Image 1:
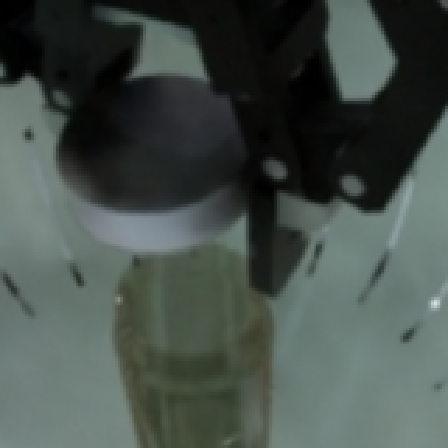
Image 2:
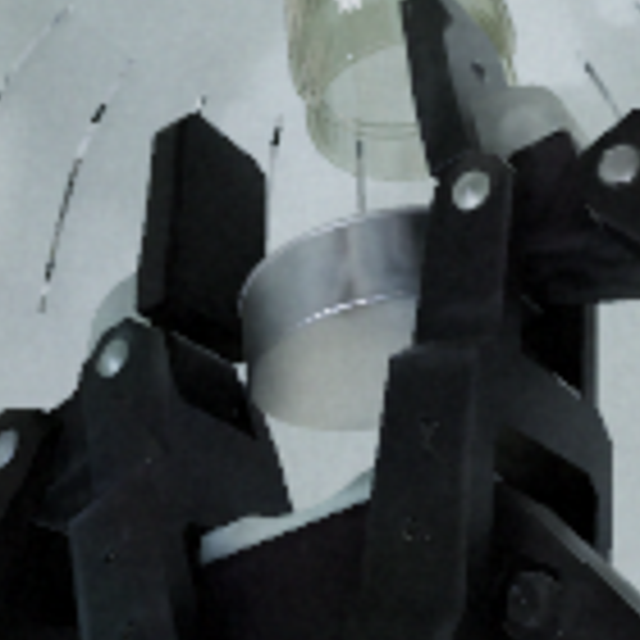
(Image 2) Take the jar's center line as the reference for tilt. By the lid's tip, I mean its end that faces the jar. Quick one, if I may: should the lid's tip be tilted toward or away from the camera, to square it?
Away
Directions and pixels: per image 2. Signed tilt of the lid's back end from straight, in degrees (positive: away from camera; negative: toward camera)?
+4°
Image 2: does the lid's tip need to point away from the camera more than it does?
yes
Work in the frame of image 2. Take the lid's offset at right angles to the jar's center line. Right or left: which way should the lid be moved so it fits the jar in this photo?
right
